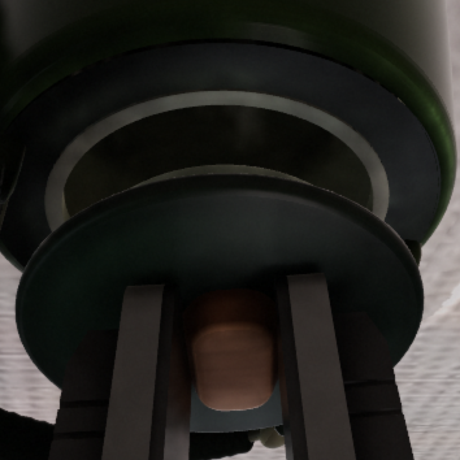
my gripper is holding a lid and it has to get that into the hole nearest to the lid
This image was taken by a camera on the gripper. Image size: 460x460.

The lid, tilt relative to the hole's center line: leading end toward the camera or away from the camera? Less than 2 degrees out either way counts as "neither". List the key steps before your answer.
If it were straight, the lid would be seen about 56° from end-on
It's seen about 49° from end-on
Its tail end leans 56 - 49 = 7° toward the camera, so its leading end points away from the camera
Answer: away
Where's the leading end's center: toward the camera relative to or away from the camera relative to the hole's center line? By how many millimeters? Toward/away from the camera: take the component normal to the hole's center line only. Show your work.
Leading end at (223, 268), hole at (221, 218)
Gap along the axis ≈ 10.5 mm
Pushed straight in, it lands at (222, 217)
Its miss has a component of 0.8 px toward the camera
Scale that way ≈ 3.49 px/mm
Offset = 0.8 / 3.49 = 0.2 mm
Answer: 0.2 mm toward
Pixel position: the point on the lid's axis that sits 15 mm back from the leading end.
(225, 343)
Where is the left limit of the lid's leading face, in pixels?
(79, 273)
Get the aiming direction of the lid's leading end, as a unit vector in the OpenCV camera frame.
[-0.08, -0.69, 0.72]
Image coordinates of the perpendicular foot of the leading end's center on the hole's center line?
(222, 268)
